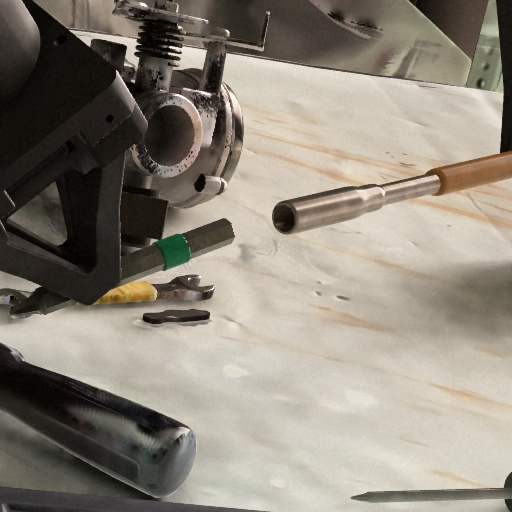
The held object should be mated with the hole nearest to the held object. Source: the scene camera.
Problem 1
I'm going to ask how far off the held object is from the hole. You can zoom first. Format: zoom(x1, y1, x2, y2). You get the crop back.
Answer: zoom(150, 100, 400, 350)
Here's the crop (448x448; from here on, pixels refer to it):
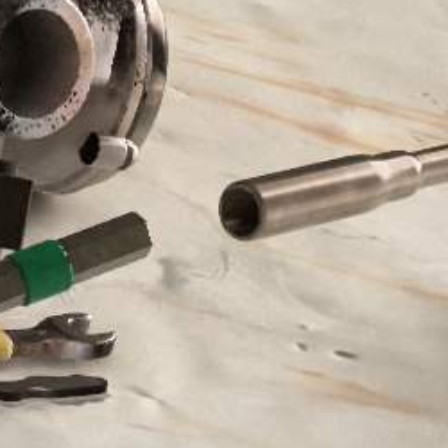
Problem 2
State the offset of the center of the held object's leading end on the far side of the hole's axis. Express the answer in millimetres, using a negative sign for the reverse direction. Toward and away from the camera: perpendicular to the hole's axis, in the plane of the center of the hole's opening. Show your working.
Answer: Leading end at [143, 232], hole at [240, 212]
Gap along the axis ≈ 31.5 mm
Pushed straight in, it lands at [250, 206]
Its miss has a component of 11.4 px toward the camera
Scale that way ≈ 3.78 px/mm
Offset = 11.4 / 3.78 = 3.0 mm
=> -3.0
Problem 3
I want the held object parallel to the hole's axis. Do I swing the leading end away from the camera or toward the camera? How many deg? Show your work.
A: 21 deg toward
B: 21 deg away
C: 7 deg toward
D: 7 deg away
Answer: Leading end at [143, 232]
20 mm back along its center line: [53, 266]
If it were straight, that would be at [71, 250]
The difference has a component of 26.9 px away from the camera
At about 3.79 px/mm, that's 26.9 / 3.79 = 7.1 mm
Its tail end leans asin(7.1 / 20) = 21° that way, so its leading end points toward the camera
=> B
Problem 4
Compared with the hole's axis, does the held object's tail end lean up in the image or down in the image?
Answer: down
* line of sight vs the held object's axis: 65 deg
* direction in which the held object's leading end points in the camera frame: [0.84, -0.33, 0.43]
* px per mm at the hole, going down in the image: 5.1
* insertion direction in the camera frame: [0.66, -0.17, 0.73]
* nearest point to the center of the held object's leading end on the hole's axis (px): [132, 238]
